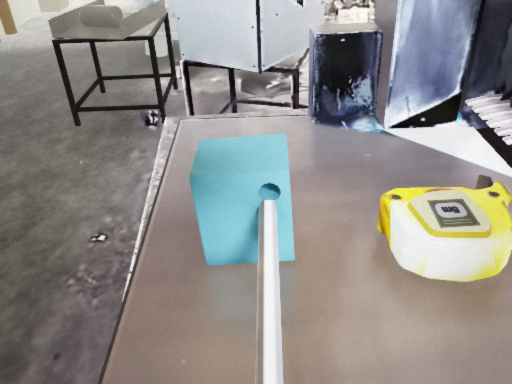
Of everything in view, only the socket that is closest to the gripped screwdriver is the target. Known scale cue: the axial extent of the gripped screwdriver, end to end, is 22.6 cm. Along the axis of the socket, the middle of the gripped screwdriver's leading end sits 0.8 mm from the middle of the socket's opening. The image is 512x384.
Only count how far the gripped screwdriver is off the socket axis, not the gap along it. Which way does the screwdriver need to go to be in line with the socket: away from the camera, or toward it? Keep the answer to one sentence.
It needs to go toward the camera.

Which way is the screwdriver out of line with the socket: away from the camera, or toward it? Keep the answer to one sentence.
It is out of line away from the camera.

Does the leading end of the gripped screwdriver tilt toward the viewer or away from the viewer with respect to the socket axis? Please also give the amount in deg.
Away, 2°

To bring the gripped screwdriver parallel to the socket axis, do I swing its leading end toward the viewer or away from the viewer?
Toward

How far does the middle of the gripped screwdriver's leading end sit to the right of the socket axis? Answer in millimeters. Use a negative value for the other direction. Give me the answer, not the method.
-1

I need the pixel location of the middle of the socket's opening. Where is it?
[269, 192]

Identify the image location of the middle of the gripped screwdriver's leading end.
[267, 200]

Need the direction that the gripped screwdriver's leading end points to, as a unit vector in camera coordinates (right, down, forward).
[0.03, -0.52, 0.86]

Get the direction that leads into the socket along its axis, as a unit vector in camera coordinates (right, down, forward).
[0.02, -0.54, 0.84]

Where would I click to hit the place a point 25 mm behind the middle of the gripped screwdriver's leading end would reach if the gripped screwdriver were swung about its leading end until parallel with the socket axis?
[268, 235]

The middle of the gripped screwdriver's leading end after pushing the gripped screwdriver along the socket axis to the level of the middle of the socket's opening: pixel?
[267, 199]

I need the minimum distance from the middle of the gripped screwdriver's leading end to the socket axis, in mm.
4 mm
